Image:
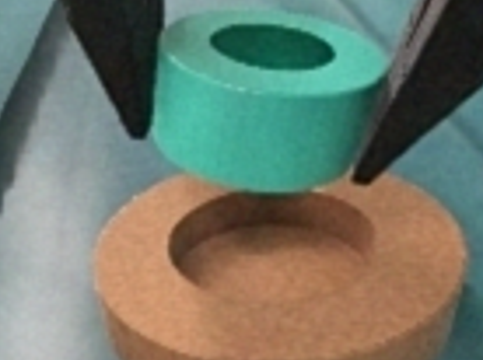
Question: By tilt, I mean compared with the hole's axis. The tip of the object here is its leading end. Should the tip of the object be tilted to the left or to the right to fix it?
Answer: The tip should be tilted to the right.
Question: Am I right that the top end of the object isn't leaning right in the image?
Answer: No
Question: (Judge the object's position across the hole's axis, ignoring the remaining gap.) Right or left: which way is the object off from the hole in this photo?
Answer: It's off to the left.
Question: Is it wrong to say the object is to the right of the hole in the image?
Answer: Yes
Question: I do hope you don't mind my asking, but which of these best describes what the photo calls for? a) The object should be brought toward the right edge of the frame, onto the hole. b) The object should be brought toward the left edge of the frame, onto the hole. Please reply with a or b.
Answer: a
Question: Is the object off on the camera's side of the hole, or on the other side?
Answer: the other side
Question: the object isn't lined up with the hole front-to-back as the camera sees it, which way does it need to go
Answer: forward, toward the camera
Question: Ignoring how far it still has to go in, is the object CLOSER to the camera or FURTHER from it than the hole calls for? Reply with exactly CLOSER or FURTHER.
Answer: FURTHER
